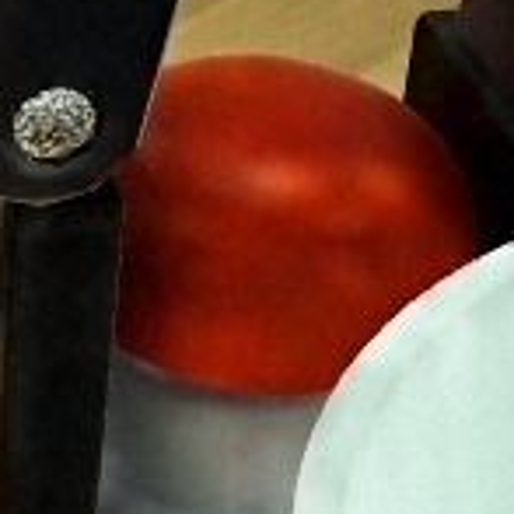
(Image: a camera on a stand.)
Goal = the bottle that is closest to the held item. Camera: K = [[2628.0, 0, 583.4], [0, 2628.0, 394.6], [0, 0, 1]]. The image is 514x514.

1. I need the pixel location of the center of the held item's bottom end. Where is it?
(260, 263)
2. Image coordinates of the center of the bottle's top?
(248, 319)
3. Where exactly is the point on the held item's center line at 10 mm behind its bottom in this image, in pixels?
(279, 146)
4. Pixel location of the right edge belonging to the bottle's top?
(402, 329)
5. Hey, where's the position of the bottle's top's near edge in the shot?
(243, 401)
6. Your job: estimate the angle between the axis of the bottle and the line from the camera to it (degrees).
59.6°
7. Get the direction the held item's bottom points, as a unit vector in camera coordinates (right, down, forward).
[-0.20, 0.76, 0.61]
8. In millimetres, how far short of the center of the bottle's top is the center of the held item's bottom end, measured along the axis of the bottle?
6.0 mm
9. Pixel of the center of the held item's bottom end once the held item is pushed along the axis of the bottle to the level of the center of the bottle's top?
(256, 336)
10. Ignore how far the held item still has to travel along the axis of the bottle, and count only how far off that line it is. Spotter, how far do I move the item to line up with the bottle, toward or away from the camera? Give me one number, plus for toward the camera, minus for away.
-2.3 mm
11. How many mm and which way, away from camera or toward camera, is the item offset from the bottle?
2.3 mm toward the camera.
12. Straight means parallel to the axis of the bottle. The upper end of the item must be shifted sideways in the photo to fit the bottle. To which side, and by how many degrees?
Left, 4.6°
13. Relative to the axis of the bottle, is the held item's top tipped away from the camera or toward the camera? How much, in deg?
toward, 7.5°
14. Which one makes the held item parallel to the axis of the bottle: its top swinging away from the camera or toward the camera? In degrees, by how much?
away, 7.5°
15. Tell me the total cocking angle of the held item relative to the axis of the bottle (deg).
8.8°
